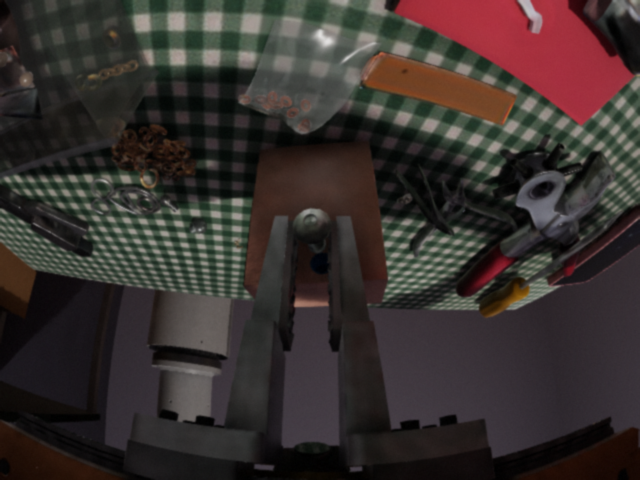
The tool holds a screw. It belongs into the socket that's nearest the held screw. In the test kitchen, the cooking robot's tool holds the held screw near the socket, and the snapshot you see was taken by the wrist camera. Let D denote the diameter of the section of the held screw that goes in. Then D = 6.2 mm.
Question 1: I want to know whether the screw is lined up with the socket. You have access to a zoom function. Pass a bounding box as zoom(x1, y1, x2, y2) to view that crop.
zoom(280, 200, 380, 300)
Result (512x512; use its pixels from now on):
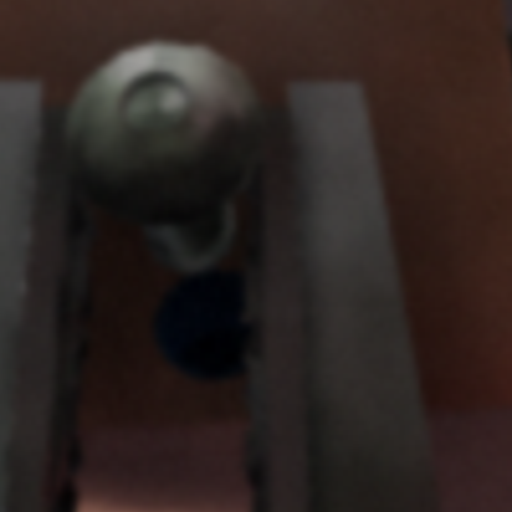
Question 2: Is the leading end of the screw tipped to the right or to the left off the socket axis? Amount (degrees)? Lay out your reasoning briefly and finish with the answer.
Leading end at (192,232)
10 mm back along its center line: (169,153)
If it were straight, that would be at (175,155)
The difference has a component of 5.2 px to the left
At about 16.43 px/mm, that's 5.2 / 16.43 = 0.3 mm
Its rear end leans asin(0.3 / 10) = 2° that way, so its leading end points to the right
Answer: 2° right
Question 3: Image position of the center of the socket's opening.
(215,323)
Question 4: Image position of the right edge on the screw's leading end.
(237,221)
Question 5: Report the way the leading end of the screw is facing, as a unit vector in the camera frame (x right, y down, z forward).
[0.13, 0.49, 0.86]
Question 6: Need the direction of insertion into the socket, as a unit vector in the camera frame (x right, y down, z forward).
[0.10, 0.48, 0.87]
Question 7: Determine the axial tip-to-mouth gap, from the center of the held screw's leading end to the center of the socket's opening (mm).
14.8
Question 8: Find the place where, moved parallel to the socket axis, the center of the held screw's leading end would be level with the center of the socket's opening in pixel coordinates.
(212,325)
